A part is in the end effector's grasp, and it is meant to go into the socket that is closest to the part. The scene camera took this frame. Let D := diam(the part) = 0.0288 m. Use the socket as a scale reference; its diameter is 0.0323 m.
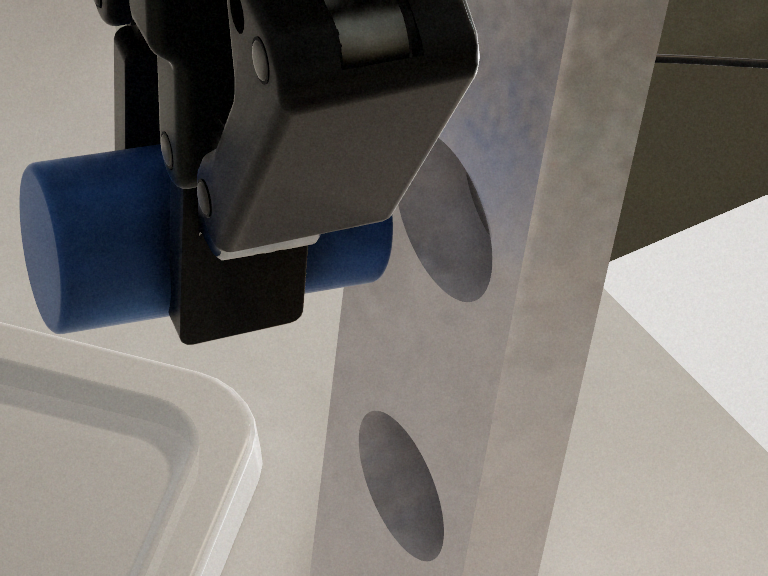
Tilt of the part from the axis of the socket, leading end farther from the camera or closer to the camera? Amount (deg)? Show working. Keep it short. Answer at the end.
If it were straight, the part would be seen about 65° from end-on
It's seen about 71° from end-on
Its tail end leans 71 - 65 = 6° farther from the camera, so its leading end points closer to the camera
So: Closer, 6°

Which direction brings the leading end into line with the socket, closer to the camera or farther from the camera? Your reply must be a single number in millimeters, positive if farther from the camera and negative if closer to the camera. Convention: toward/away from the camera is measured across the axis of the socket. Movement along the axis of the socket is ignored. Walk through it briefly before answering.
Leading end at (364, 199), socket at (442, 216)
Gap along the axis ≈ 17.4 mm
Pushed straight in, it lands at (449, 169)
Its miss has a component of 22.6 px closer to the camera
Scale that way ≈ 2.54 px/mm
Offset = 22.6 / 2.54 = 8.9 mm
So: 8.9

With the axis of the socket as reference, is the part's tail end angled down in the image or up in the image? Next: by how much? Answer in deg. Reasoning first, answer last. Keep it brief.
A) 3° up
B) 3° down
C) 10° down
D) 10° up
Leading end at (364, 199)
50 mm back along its center line: (84, 242)
If it were straight, that would be at (104, 292)
The difference has a component of 54.3 px up in the image
At about 6.06 px/mm, that's 54.3 / 6.06 = 9.0 mm
Its tail end leans asin(9.0 / 50) = 10° that way, so its leading end points down in the image
So: D

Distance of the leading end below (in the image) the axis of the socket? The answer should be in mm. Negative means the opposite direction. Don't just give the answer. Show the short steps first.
Leading end at (364, 199), socket at (442, 216)
Gap along the axis ≈ 17.4 mm
Pushed straight in, it lands at (449, 169)
Its miss has a component of 42.5 px up in the image
Scale that way ≈ 5.64 px/mm
Offset = 42.5 / 5.64 = 7.5 mm
So: -7.5
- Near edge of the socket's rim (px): (481, 203)
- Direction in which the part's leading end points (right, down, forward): [0.93, -0.16, 0.33]
